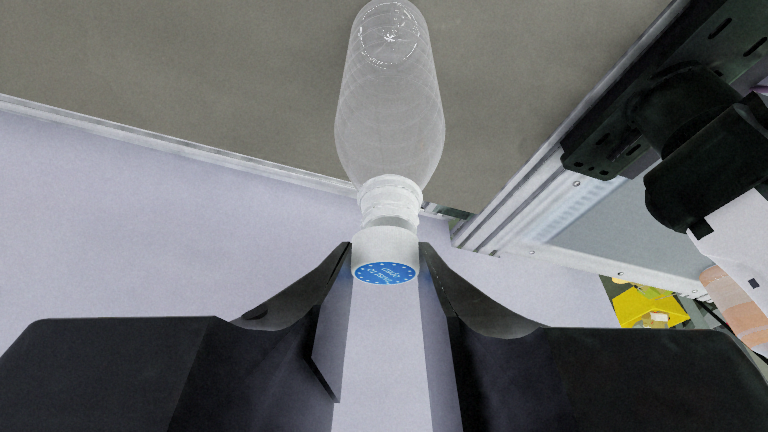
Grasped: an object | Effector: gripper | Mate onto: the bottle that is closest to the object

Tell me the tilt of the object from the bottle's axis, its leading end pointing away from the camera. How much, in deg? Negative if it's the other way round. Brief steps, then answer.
If it were straight, the object would be seen about 55° from end-on
It's seen about 63° from end-on
Its back end leans 63 - 55 = 8° further from the camera, so its leading end points nearer to the camera
So: -8
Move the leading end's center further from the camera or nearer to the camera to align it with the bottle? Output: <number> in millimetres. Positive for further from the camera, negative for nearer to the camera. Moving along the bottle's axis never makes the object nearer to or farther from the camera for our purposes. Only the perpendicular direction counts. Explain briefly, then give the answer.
Leading end at [385, 242], bottle at [389, 232]
Gap along the axis ≈ 3.6 mm
Pushed straight on, it lands at [385, 235]
Its miss has a component of 3.5 px further from the camera
Scale that way ≈ 1.3 px/mm
Offset = 3.5 / 1.3 = 2.7 mm
So: -2.7
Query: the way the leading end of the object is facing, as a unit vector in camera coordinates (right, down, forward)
[0.01, -0.85, 0.52]
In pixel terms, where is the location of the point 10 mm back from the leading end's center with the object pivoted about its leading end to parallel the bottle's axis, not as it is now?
[384, 260]
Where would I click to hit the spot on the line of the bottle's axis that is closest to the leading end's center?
[389, 238]
